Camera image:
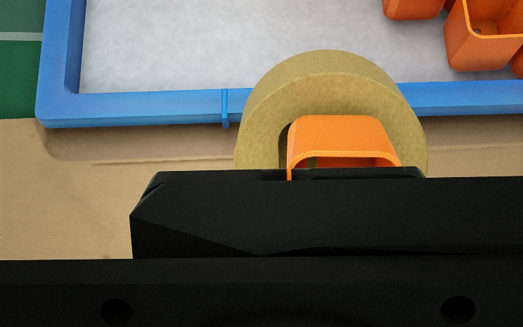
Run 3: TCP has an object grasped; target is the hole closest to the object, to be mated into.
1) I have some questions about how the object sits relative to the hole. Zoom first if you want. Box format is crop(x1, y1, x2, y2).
crop(250, 70, 470, 290)
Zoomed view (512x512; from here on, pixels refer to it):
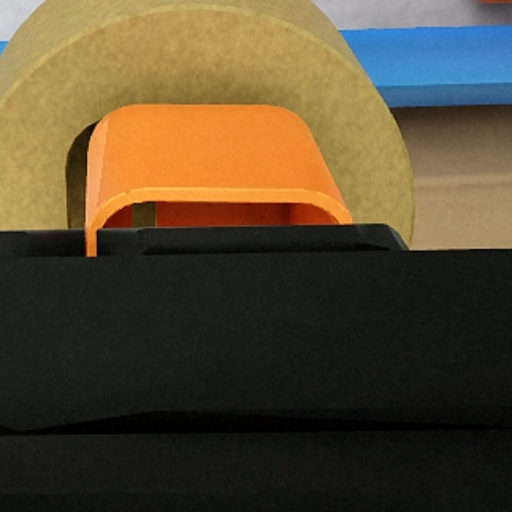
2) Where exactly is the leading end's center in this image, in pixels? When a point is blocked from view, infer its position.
[197, 205]
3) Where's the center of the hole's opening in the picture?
[186, 226]
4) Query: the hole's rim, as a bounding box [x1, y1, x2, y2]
[63, 109, 310, 335]
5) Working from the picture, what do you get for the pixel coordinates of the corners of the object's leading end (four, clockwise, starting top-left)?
[89, 100], [314, 102], [299, 305], [87, 302]
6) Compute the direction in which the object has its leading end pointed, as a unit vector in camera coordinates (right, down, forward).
[0.05, -0.38, 0.93]
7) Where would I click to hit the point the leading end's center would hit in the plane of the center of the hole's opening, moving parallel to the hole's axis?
[195, 194]
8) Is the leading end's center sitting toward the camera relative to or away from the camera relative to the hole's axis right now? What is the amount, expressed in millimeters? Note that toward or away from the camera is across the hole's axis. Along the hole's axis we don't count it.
Toward, 4.8 mm
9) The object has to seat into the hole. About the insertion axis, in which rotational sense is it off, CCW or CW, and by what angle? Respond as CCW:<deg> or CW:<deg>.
CW:2
